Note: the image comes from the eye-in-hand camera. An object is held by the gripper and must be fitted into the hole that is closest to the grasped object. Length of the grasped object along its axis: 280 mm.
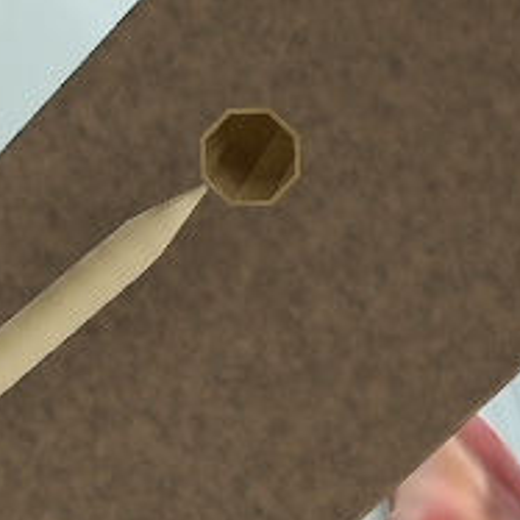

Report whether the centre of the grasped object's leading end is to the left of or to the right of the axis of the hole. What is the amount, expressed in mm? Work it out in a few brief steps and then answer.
Leading end at (204,187), hole at (249,157)
Gap along the axis ≈ 15.0 mm
Pushed straight in, it lands at (231,147)
Its miss has a component of 19.0 px to the left
Scale that way ≈ 10.89 px/mm
Offset = 19.0 / 10.89 = 1.7 mm
Answer: Left, 1.7 mm

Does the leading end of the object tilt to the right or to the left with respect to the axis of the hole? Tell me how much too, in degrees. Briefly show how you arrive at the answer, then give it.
Leading end at (204,187)
30 mm back along its center line: (34,331)
If it were straight, that would be at (141,279)
The difference has a component of 107.6 px to the left
At about 12.15 px/mm, that's 107.6 / 12.15 = 8.9 mm
Its rear end leans asin(8.9 / 30) = 17° that way, so its leading end points to the right
Answer: Right, 17°

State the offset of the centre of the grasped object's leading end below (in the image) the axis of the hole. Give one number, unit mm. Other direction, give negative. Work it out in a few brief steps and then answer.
Leading end at (204,187), hole at (249,157)
Gap along the axis ≈ 15.0 mm
Pushed straight in, it lands at (231,147)
Its miss has a component of 8.5 px toward the top of the picture
Scale that way ≈ 10.73 px/mm
Offset = 8.5 / 10.73 = 0.8 mm
Answer: -0.8

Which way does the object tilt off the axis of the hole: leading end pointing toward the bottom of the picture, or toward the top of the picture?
Up

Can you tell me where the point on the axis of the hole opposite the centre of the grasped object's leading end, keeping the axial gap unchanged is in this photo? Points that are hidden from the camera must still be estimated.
(223,197)
